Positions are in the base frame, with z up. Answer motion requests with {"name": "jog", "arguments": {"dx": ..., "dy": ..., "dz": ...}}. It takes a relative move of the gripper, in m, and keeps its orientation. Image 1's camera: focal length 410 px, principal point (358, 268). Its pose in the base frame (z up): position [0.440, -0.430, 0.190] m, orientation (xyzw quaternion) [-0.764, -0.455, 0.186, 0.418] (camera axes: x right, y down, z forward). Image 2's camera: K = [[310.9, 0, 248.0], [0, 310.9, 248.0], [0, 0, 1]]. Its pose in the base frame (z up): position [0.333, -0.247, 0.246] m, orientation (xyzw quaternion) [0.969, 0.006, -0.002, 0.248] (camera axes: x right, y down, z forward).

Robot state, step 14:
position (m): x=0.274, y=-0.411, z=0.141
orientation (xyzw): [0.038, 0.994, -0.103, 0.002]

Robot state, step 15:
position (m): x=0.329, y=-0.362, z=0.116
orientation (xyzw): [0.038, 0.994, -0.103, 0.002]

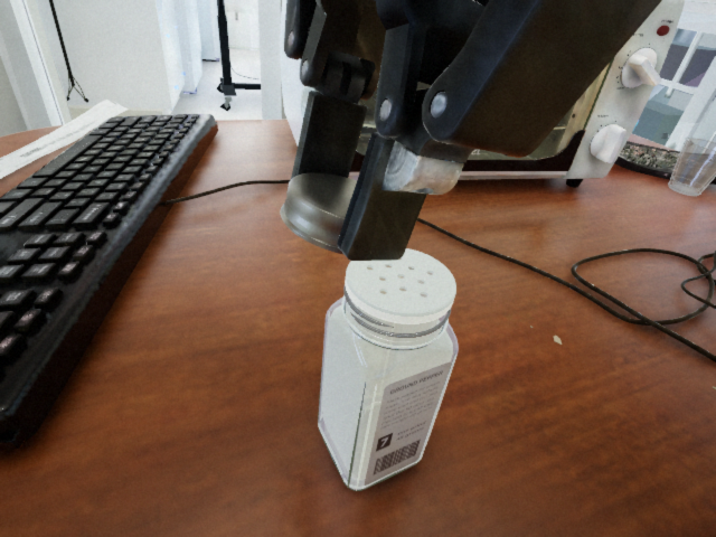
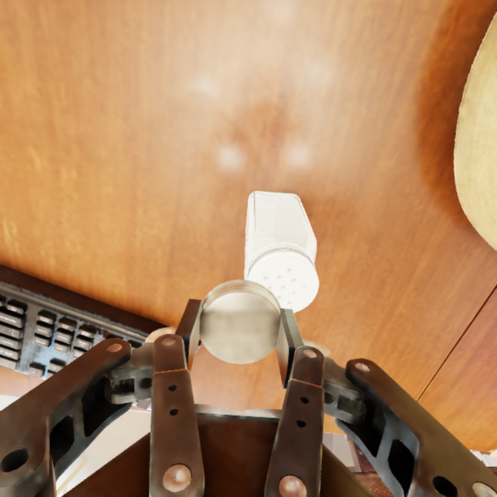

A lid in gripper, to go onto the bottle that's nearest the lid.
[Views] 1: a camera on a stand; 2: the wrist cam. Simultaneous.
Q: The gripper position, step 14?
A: x=0.274, y=-0.411, z=0.141

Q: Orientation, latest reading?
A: [0.038, 0.994, -0.103, 0.002]
